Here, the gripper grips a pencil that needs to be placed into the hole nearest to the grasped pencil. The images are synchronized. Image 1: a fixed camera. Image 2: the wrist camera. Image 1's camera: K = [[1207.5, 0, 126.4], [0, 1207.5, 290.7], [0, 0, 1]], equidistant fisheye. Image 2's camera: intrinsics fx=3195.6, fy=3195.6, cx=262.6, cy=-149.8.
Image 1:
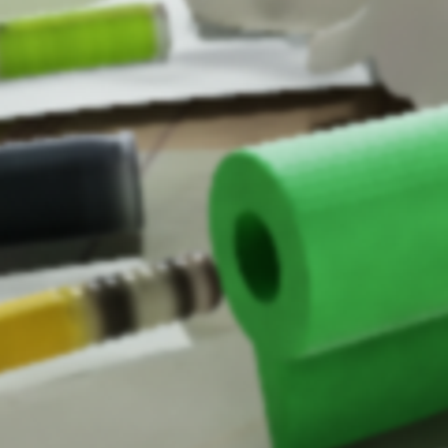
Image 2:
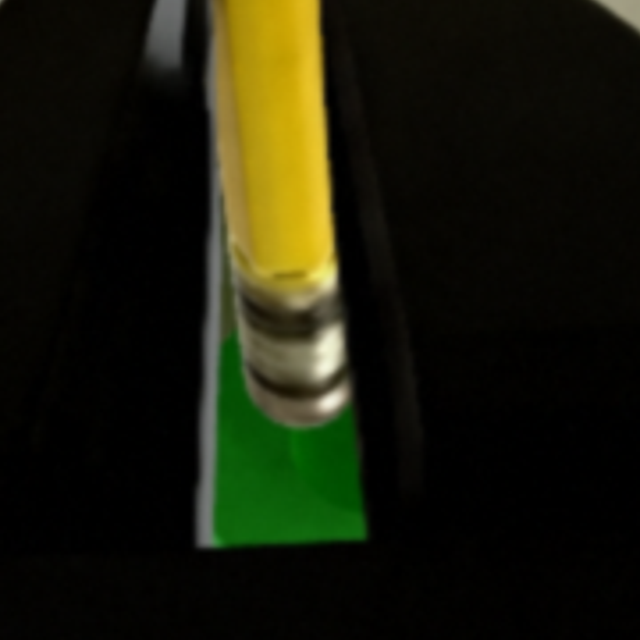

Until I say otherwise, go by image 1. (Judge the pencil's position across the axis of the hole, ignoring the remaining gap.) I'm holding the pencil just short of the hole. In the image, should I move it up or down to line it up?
up
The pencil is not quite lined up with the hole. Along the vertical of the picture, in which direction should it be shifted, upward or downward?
Upward
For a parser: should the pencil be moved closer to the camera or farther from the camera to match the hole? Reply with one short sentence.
It should be moved farther from the camera.
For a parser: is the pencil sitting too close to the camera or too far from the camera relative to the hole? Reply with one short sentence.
It is too close to the camera.
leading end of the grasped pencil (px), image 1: (209, 280)
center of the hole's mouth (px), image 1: (256, 257)
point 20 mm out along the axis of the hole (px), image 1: (112, 294)
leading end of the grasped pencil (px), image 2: (303, 382)
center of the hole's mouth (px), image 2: (378, 435)
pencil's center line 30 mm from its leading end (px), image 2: (278, 128)
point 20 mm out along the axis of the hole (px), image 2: (367, 286)
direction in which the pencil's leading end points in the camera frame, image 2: [0.06, 0.65, 0.76]
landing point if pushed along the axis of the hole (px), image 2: (309, 447)
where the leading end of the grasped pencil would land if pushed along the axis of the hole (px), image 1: (274, 263)
